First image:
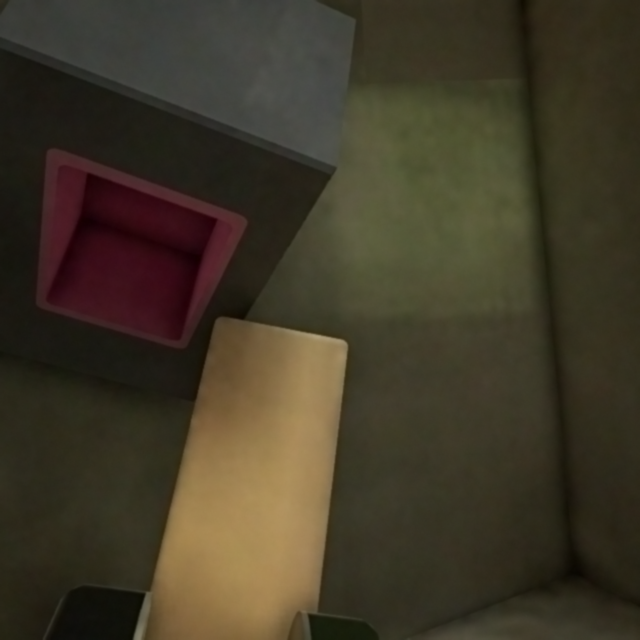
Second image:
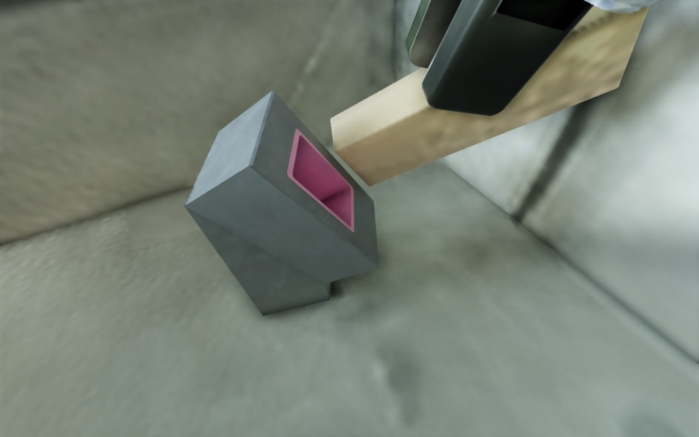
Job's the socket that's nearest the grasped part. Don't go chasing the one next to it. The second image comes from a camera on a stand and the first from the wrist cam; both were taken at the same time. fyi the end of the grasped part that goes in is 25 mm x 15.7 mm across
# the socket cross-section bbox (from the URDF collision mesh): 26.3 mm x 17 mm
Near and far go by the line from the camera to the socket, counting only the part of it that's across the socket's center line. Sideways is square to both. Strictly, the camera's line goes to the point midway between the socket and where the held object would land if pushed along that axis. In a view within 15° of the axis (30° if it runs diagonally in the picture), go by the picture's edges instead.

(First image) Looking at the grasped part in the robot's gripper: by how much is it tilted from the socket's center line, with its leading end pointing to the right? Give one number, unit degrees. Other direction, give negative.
-1
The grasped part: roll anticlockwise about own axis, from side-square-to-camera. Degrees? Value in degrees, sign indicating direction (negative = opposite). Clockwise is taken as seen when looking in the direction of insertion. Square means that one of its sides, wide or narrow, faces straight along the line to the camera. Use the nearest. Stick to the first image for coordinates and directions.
-4
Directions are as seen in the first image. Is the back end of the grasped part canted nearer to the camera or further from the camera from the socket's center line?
further
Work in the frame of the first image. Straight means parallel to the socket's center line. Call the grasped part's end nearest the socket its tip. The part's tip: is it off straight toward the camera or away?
Toward, by 2°.
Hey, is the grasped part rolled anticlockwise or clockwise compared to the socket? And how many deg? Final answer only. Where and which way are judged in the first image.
anticlockwise, 11°
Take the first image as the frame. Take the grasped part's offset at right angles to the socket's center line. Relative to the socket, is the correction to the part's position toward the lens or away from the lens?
Toward the lens
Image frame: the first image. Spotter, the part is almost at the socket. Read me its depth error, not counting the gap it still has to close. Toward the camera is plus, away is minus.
-12 mm
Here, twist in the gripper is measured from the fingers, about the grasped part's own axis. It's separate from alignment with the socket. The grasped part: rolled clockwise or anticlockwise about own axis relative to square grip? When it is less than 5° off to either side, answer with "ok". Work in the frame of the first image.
ok
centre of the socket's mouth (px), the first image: [129, 268]
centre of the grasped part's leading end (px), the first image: [269, 370]
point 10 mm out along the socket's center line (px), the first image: [104, 345]
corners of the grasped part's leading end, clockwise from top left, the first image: [216, 312], [350, 337], [310, 415], [205, 397]
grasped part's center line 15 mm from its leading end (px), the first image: [252, 485]
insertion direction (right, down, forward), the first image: [0.10, -0.83, 0.55]
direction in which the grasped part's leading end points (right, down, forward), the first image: [0.10, -0.86, 0.51]
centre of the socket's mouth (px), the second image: [326, 183]
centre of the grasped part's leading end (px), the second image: [350, 155]
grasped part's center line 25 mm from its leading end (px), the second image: [417, 121]
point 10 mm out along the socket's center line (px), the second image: [355, 168]
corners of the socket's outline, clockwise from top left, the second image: [299, 133], [350, 187], [351, 228], [292, 176]
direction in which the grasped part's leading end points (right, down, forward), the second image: [-0.86, 0.34, 0.39]
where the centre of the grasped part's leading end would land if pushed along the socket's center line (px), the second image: [344, 158]
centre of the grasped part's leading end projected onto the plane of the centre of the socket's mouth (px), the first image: [272, 355]
